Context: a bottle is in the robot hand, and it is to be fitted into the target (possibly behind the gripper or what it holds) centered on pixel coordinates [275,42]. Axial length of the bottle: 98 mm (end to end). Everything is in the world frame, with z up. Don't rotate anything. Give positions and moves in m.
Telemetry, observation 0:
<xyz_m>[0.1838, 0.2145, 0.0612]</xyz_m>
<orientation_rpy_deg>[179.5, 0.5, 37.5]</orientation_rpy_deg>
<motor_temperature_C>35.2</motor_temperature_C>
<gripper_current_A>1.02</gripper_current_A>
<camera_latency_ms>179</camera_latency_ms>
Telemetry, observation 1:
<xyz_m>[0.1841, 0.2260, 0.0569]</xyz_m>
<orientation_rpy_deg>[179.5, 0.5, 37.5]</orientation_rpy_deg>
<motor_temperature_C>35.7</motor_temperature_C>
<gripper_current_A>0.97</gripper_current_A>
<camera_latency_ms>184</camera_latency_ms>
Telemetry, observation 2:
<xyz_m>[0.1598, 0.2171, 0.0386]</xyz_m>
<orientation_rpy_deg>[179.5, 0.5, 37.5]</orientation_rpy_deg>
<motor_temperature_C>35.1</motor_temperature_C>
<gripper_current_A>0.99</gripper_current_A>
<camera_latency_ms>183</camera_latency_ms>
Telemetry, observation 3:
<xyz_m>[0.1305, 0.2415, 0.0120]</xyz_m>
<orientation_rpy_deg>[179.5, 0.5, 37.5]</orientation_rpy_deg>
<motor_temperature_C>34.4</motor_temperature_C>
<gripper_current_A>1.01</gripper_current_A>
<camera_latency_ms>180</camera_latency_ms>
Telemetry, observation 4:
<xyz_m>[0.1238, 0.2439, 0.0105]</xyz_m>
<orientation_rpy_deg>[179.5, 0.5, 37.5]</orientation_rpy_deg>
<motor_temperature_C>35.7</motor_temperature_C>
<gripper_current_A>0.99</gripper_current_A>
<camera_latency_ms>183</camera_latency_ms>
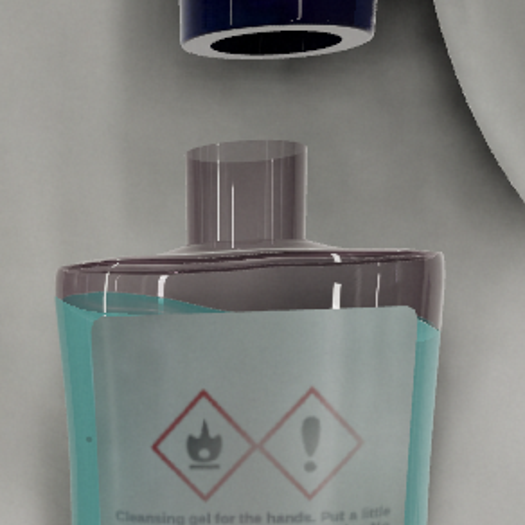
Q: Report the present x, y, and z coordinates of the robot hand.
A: [0.1238, 0.2439, 0.0105]
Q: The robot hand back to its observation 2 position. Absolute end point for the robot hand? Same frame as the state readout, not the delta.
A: [0.1598, 0.2171, 0.0386]
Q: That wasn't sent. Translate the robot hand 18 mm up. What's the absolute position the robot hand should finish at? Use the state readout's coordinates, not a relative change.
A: [0.1238, 0.2439, 0.0285]
